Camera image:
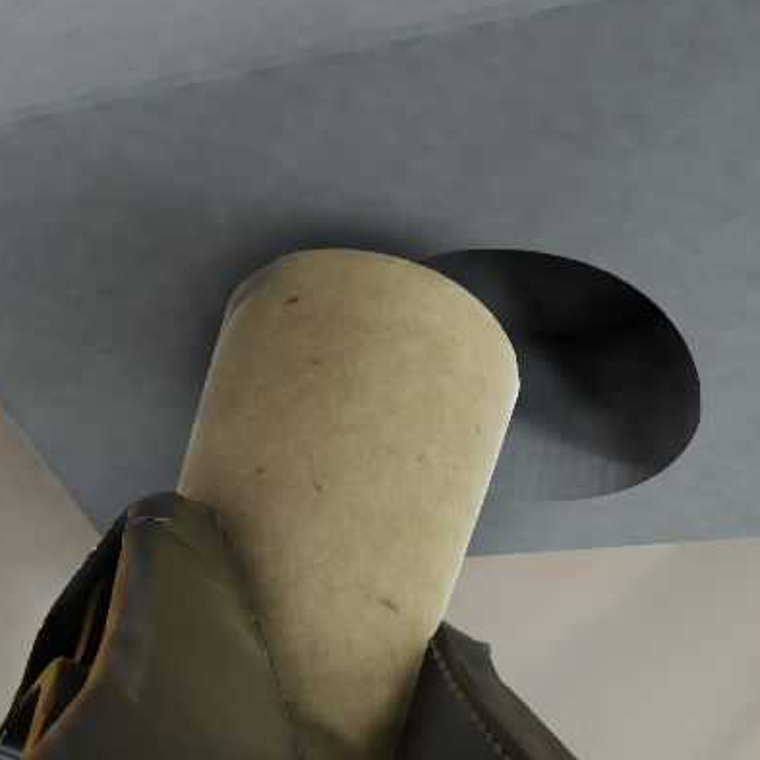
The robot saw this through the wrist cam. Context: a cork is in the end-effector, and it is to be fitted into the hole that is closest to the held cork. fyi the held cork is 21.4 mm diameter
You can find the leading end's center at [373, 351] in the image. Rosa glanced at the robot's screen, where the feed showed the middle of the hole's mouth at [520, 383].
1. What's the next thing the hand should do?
Tilt the cork's tail end 4 degrees towards the camera, pivoting on its leading end. Shift the cork 10.8 mm right. Then guide it straight in.
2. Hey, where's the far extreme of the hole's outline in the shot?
[486, 493]
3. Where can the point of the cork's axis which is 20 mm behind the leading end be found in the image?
[297, 597]
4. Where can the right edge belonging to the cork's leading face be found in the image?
[519, 389]
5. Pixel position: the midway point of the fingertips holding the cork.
[264, 639]
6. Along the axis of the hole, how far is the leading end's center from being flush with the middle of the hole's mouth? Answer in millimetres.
1.7 mm
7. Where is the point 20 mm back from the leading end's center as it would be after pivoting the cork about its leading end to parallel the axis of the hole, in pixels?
[300, 585]
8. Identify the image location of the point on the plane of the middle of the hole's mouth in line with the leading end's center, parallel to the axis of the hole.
[378, 334]
